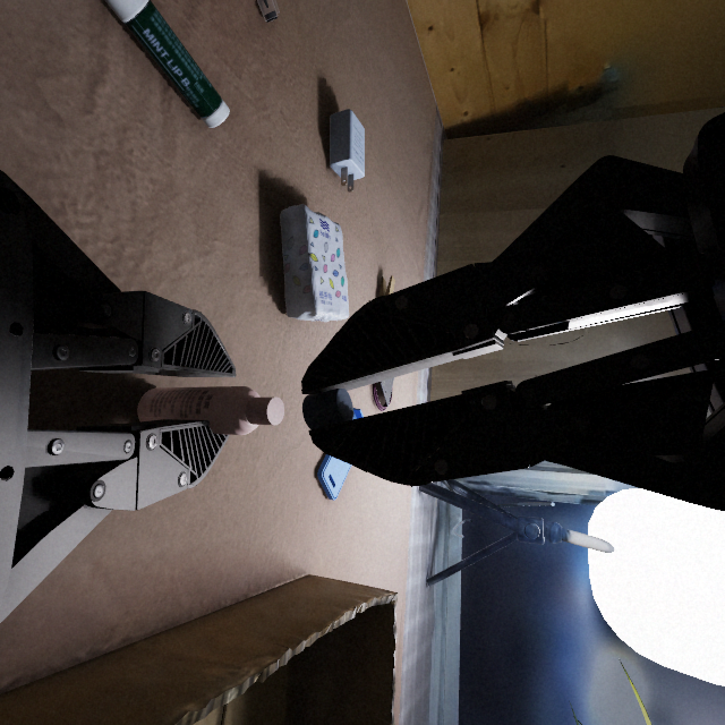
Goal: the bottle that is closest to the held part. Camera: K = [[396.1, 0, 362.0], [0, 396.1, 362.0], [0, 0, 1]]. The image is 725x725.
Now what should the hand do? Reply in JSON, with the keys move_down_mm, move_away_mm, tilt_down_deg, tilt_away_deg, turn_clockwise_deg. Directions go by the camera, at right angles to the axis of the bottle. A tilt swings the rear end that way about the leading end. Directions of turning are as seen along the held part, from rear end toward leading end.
{"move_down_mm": -0.7, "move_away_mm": -1.9, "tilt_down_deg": 13, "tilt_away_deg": -1, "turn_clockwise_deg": 0}

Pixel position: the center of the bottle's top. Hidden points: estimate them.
[276, 411]

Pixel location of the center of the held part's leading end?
[312, 413]

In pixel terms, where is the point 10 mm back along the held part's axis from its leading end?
[333, 407]

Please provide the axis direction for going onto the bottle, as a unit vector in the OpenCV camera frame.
[-0.90, 0.04, 0.43]

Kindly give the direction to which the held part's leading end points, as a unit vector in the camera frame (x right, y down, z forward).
[-0.89, 0.26, 0.37]

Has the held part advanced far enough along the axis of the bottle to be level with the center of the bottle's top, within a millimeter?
No

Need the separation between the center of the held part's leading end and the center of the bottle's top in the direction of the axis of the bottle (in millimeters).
16.2

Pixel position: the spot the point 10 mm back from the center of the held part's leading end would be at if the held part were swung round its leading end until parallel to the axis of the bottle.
[334, 413]
